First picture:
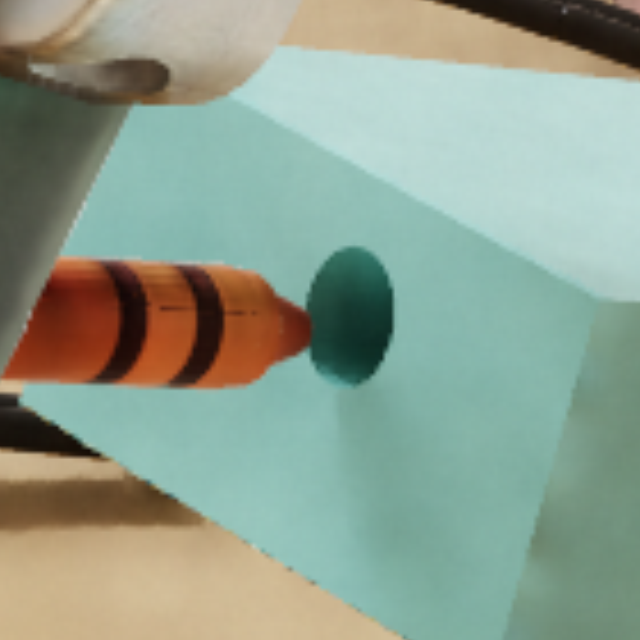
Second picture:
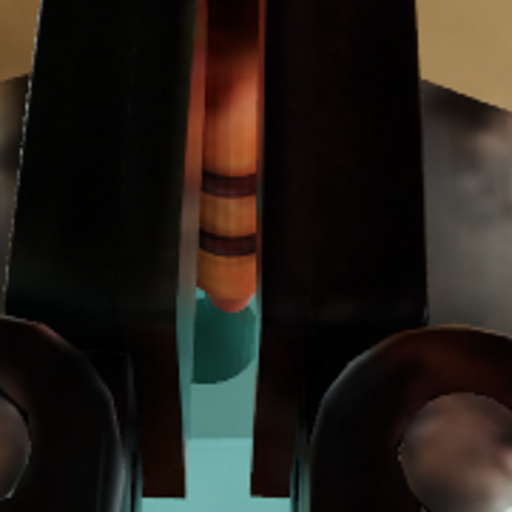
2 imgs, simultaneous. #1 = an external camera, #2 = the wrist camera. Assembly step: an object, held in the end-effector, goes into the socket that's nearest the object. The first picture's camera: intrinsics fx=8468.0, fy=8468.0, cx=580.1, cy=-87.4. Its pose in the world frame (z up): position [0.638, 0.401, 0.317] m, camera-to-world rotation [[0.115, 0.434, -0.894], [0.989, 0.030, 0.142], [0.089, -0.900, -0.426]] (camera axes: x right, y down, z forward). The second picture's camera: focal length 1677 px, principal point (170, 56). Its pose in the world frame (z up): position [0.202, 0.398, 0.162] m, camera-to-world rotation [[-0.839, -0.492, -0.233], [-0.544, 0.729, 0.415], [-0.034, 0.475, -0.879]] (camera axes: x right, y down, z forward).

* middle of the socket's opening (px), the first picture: (349, 317)
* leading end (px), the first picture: (298, 331)
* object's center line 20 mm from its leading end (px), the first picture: (68, 319)
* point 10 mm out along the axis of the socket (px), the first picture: (230, 309)
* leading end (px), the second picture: (230, 297)
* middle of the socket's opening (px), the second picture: (201, 332)
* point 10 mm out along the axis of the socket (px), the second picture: (209, 251)
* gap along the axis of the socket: 2.0 mm
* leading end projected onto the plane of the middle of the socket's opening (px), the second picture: (228, 312)
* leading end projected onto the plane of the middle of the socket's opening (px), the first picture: (321, 332)
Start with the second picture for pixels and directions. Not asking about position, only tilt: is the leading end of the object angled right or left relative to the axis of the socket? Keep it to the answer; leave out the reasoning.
right
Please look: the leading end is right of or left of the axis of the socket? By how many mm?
right, 1.9 mm
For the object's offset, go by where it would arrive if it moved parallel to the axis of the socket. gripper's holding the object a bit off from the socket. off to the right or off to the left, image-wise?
to the right
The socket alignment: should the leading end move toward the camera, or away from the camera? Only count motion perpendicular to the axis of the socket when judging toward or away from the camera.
toward
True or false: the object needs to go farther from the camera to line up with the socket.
False
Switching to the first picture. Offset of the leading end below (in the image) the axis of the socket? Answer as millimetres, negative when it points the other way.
1.1
